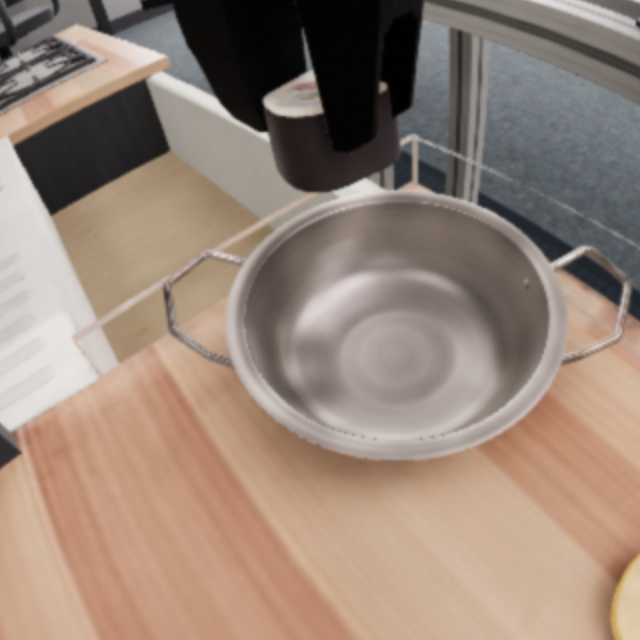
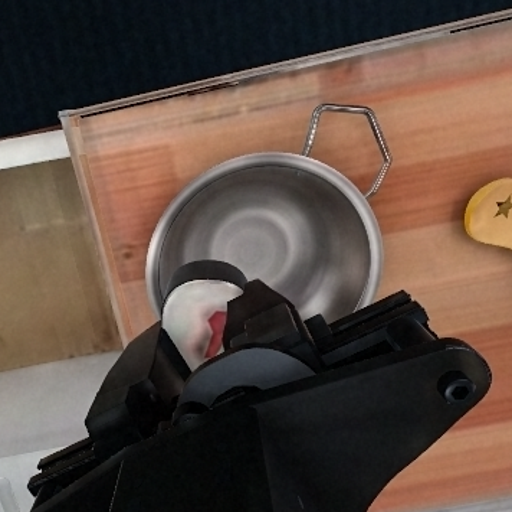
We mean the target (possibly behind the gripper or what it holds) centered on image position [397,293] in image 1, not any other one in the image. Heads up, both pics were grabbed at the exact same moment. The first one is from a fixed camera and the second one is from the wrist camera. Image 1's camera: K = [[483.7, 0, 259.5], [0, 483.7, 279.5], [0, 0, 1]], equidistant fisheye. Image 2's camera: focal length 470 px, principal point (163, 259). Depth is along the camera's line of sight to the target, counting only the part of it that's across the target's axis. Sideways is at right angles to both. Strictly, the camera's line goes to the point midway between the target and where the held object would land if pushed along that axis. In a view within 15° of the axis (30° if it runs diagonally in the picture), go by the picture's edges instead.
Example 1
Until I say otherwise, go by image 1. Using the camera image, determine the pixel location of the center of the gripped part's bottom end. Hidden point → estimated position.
(339, 162)
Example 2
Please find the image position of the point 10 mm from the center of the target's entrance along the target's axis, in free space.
(397, 267)
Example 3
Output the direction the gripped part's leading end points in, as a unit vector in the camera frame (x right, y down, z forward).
[0.23, 0.76, 0.60]
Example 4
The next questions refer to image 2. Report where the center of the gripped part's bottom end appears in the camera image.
(211, 306)
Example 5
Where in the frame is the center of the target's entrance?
(263, 273)
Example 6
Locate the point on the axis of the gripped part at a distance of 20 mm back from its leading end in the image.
(211, 332)
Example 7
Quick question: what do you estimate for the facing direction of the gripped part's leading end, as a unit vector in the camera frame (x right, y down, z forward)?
[0.09, -0.28, 0.95]
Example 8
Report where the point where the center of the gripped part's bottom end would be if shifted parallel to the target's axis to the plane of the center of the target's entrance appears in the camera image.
(201, 277)
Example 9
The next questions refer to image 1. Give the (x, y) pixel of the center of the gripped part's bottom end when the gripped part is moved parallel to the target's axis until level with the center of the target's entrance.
(348, 243)
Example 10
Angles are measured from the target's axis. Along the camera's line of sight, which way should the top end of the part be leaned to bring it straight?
Toward the camera
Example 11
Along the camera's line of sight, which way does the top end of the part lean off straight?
Away from the camera
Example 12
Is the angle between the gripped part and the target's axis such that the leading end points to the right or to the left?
right
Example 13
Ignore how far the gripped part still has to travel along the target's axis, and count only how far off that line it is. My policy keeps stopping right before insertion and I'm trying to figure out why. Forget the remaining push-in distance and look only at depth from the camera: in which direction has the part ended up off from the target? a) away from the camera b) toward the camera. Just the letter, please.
a
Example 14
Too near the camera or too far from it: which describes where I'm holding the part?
Too far from it.
